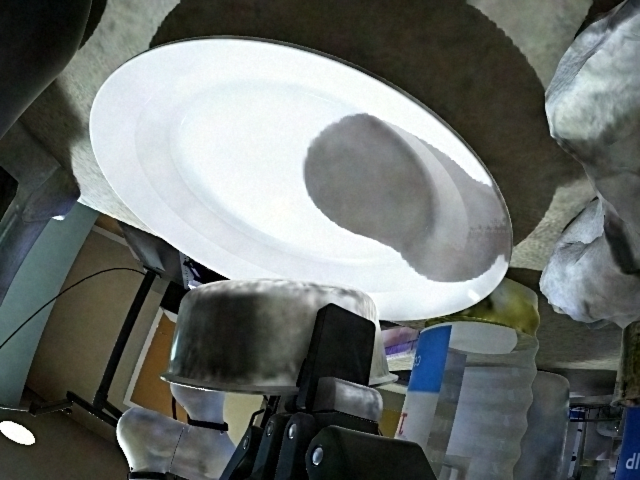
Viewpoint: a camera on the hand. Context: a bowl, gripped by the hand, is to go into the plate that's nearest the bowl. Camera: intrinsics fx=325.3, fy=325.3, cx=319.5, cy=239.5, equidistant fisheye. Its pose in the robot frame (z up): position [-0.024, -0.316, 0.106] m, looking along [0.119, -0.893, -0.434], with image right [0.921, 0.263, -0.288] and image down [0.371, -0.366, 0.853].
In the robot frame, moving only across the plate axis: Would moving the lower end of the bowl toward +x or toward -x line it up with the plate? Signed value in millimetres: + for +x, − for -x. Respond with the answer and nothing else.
-11

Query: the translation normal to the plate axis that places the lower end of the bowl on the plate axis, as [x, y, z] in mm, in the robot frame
[-10.6, -2.8, 0.0]

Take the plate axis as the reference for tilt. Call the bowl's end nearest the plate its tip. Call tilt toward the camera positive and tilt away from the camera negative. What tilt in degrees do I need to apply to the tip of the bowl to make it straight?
-3°

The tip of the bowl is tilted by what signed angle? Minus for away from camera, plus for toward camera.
+3°

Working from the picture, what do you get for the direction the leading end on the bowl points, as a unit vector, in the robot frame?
[-0.33, 0.03, -0.94]

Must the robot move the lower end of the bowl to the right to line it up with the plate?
no

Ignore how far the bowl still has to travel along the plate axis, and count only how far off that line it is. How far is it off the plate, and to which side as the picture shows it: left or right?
11 mm to the right

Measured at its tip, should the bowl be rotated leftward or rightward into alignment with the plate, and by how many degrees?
Rightward, 19°

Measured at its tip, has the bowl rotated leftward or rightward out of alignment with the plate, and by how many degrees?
Leftward, 19°

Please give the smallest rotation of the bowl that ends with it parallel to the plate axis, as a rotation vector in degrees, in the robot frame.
[-2, -19, 0]
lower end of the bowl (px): (277, 296)
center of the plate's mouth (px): (276, 240)
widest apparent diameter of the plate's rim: 437 px
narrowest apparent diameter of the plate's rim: 231 px
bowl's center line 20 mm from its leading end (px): (277, 336)
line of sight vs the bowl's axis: 80°
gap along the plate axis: 29 mm
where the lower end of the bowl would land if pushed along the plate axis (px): (295, 246)
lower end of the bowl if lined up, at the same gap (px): (257, 289)
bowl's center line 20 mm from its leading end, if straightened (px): (264, 333)
